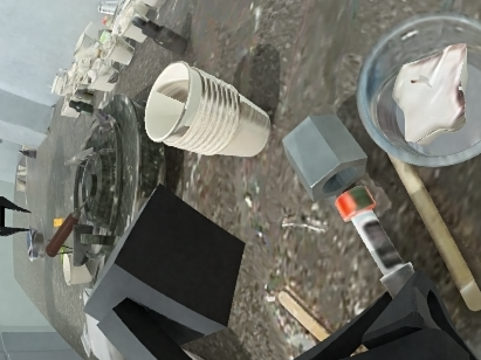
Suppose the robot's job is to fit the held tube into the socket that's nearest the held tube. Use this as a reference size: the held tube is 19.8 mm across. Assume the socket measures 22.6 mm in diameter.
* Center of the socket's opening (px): (339, 180)
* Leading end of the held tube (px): (349, 193)
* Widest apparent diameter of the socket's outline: 41 px
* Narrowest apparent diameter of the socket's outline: 15 px
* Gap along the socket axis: 6.9 mm
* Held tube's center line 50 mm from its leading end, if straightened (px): (401, 266)
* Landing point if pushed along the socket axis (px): (343, 184)
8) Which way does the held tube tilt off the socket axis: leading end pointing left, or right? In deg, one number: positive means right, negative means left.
4.4
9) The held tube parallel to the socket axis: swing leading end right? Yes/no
No
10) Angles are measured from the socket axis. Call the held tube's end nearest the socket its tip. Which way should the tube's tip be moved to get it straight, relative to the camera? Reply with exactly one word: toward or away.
away
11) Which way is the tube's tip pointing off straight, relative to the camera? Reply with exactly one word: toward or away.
toward
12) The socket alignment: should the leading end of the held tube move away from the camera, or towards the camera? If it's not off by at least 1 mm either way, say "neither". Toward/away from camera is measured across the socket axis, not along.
Towards
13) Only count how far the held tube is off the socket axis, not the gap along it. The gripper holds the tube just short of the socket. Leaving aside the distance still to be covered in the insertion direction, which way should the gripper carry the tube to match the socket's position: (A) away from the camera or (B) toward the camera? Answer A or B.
B
